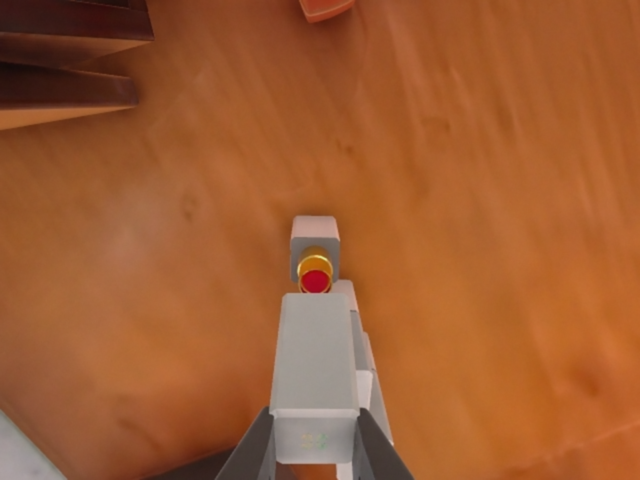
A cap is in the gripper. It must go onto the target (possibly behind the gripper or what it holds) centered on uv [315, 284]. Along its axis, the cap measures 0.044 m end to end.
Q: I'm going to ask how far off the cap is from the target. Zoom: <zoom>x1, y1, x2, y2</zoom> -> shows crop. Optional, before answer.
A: <zoom>160, 210, 430, 480</zoom>
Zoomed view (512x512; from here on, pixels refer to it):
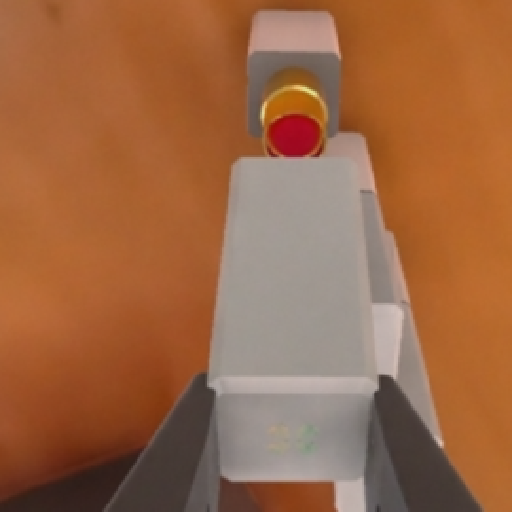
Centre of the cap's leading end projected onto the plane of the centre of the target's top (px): (294, 149)

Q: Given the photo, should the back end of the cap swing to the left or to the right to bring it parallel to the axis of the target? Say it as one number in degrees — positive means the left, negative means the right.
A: -1

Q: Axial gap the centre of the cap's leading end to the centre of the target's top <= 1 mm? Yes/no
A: No
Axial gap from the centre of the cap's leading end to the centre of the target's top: 2.19 cm

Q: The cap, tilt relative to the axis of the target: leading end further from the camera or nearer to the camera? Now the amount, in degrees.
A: Nearer, 12 deg

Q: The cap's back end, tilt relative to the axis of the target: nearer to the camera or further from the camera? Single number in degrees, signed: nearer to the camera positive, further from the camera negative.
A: -12
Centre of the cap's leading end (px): (295, 204)
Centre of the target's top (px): (295, 140)
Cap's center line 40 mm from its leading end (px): (293, 411)
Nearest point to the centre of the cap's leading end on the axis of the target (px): (296, 195)
